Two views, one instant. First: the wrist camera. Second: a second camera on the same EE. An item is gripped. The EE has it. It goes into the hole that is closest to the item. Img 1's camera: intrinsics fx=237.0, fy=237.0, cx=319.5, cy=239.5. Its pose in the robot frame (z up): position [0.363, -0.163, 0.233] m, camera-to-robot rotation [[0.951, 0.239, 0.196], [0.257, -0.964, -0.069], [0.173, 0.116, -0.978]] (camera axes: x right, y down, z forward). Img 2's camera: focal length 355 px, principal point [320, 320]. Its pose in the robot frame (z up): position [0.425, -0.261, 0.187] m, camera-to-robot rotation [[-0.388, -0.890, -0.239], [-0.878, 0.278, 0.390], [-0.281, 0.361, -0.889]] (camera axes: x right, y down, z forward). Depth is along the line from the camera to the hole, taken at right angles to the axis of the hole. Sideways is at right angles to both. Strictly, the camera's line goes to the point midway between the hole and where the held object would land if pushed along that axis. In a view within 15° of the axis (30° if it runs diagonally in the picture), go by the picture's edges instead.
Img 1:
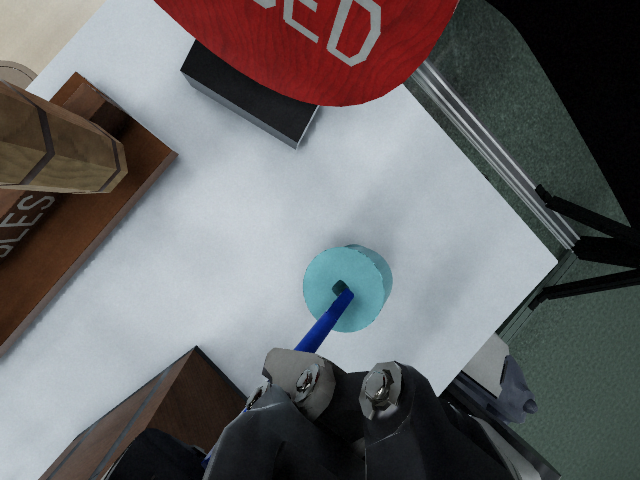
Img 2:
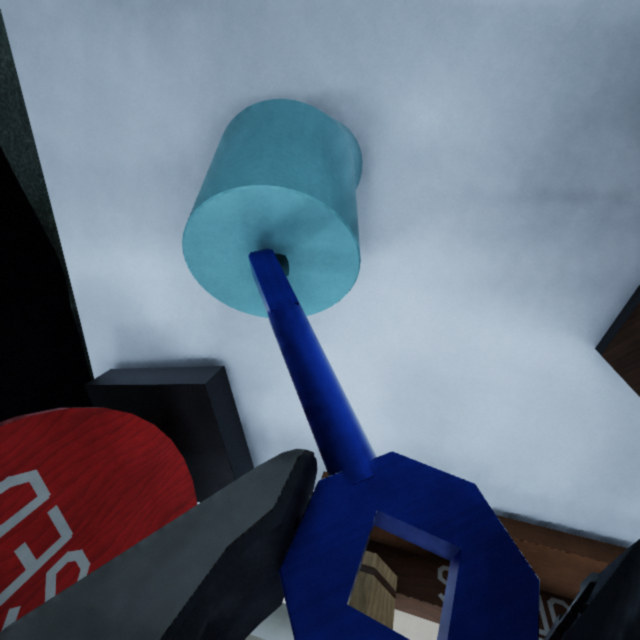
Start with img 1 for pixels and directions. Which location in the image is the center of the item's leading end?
[348, 293]
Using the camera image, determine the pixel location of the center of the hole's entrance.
[340, 289]
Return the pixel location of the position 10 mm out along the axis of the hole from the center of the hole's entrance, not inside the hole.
[336, 291]
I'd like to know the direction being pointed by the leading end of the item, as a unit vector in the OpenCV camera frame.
[0.49, -0.33, 0.81]
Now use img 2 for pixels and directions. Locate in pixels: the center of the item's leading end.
[260, 257]
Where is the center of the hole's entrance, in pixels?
[272, 266]
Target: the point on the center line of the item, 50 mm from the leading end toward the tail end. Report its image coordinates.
[310, 371]
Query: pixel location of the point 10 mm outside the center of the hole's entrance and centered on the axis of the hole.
[269, 287]
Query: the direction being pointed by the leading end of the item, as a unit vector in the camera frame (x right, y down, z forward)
[-0.35, -0.64, 0.68]
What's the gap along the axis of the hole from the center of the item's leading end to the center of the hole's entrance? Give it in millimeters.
2 mm
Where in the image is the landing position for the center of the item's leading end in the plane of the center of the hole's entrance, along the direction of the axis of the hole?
[261, 253]
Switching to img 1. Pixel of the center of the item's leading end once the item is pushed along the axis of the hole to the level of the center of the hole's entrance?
[349, 292]
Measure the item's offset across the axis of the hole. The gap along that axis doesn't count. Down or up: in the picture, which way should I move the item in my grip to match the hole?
up
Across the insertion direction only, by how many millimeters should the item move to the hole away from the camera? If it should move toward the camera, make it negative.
+4 mm
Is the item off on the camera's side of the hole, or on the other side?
the camera's side
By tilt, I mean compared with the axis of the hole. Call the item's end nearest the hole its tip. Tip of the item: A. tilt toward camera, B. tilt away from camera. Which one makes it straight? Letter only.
B
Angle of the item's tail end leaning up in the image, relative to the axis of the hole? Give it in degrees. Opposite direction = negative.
-12.8
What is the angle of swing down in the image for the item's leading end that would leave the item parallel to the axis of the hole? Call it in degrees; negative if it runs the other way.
12.8
